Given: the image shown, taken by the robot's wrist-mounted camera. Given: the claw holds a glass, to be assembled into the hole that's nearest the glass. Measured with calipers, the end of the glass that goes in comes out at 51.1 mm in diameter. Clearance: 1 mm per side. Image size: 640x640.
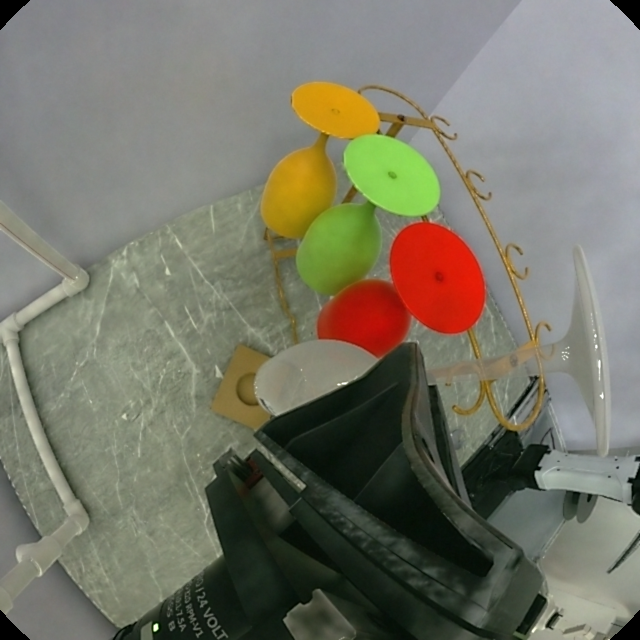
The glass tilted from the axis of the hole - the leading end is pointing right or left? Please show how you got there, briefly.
Leading end at (281, 386)
50 mm back along its center line: (314, 384)
If it were straight, that would be at (291, 385)
The difference has a component of 23.7 px right
At about 1.49 px/mm, that's 23.7 / 1.49 = 15.9 mm
Its tail end leans asin(15.9 / 50) = 19° that way, so its leading end points left
Answer: left

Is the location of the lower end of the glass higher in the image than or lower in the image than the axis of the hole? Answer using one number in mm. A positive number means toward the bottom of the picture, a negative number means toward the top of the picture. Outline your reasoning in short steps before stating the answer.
Leading end at (281, 386), hole at (252, 389)
Gap along the axis ≈ 218.6 mm
Pushed straight in, it lands at (262, 388)
Its miss has a component of 1.3 px toward the top of the picture
Scale that way ≈ 0.65 px/mm
Offset = 1.3 / 0.65 = 2.0 mm
Answer: -2.0

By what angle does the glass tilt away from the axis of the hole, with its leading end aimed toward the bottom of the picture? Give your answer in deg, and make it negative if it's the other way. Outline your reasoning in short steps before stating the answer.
Leading end at (281, 386)
50 mm back along its center line: (314, 384)
If it were straight, that would be at (291, 385)
The difference has a component of 1.3 px toward the top of the picture
At about 1.51 px/mm, that's 1.3 / 1.51 = 0.9 mm
Its tail end leans asin(0.9 / 50) = 1° that way, so its leading end points toward the bottom of the picture
Answer: 1
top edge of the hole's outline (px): (253, 371)
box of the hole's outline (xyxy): [235, 371, 270, 406]
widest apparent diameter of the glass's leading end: 59 px
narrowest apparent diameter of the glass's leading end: 53 px
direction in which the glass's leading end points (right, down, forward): [-0.56, 0.22, 0.80]
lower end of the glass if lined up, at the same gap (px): (263, 388)
